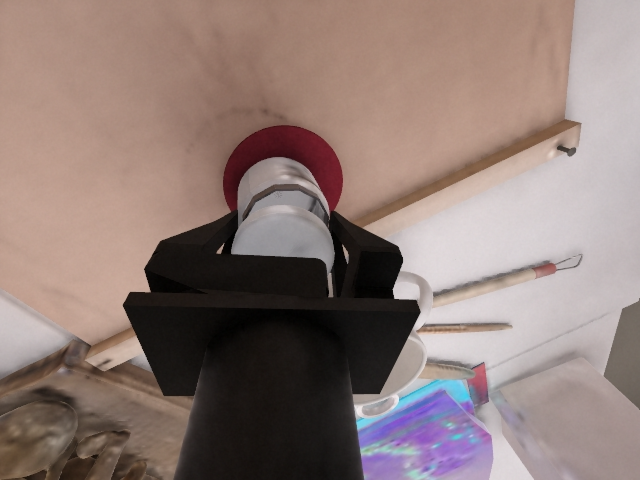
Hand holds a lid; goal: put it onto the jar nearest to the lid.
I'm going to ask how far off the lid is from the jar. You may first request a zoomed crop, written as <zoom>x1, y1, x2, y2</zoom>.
<zoom>200, 150, 370, 320</zoom>
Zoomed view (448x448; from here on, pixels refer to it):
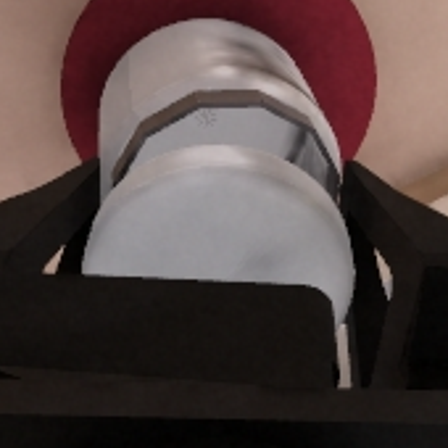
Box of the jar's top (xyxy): [111, 100, 338, 299]
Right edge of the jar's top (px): (340, 181)
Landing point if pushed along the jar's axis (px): (217, 245)
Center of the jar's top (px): (229, 207)
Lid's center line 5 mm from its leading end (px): (220, 274)
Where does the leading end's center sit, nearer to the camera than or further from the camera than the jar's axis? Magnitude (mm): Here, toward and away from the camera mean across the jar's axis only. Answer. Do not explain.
Further, 9.7 mm
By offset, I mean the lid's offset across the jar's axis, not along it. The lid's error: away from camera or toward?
Away from the camera.
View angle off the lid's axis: 33°
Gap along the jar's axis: 7.5 mm
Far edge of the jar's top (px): (249, 296)
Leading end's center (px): (221, 262)
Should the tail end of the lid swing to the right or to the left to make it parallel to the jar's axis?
Right
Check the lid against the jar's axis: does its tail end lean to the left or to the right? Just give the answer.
Left
